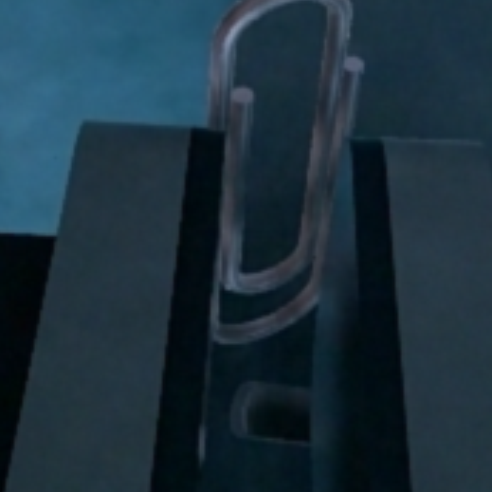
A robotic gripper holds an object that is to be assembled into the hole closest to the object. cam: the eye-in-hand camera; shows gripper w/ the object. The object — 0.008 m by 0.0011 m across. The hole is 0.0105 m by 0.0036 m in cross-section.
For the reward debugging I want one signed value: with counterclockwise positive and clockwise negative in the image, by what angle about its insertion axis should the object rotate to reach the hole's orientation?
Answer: -32°
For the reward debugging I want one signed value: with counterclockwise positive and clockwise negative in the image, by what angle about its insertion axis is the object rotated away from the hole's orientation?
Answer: 32°
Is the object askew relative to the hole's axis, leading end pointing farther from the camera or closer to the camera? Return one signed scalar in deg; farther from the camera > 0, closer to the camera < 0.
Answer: -1
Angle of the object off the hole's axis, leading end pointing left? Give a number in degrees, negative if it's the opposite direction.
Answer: 0
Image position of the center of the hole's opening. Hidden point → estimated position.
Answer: [324, 418]
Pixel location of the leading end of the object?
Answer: [261, 333]
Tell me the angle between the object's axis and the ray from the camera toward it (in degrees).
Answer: 33
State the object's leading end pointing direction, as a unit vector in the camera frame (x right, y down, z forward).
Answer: [-0.17, 0.71, 0.68]
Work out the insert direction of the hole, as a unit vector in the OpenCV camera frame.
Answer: [-0.17, 0.70, 0.69]
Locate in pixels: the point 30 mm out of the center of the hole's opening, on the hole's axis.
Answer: [378, 108]
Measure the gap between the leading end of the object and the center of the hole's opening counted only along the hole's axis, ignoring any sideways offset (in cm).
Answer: 0.96
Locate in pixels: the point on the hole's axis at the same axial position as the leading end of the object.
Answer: [338, 336]
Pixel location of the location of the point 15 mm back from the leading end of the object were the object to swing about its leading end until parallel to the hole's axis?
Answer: [277, 172]
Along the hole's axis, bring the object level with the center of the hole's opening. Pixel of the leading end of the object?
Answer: [253, 415]
